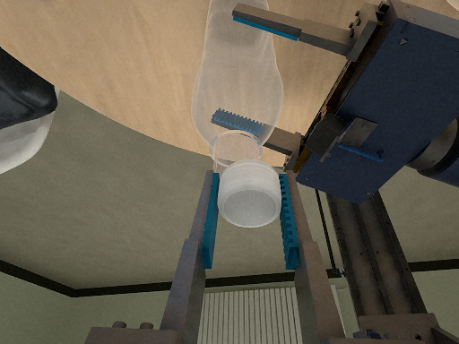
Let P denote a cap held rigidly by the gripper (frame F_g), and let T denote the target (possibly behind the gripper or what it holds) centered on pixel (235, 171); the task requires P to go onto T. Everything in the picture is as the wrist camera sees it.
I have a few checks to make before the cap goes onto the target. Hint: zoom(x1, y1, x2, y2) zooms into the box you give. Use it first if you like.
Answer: zoom(200, 120, 320, 240)
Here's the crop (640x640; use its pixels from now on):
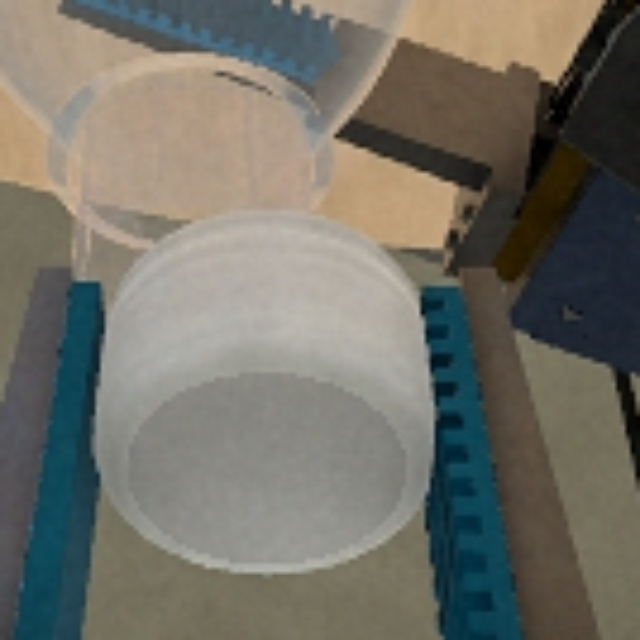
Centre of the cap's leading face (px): (264, 321)
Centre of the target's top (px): (190, 276)
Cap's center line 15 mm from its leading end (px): (265, 423)
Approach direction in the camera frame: [0.02, -0.78, 0.63]
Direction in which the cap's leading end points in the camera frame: [0.05, -0.63, 0.77]
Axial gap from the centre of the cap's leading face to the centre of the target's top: 7.0 mm
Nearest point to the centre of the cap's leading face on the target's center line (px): (189, 328)
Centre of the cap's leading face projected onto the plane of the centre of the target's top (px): (262, 269)
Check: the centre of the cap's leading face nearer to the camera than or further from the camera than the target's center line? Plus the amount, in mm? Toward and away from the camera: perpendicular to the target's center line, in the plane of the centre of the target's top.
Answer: 1.0 mm nearer
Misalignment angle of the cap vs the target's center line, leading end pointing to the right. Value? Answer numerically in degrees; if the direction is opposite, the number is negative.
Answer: 1
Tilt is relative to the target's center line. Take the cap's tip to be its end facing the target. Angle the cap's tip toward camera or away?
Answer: toward
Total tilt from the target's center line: 12°
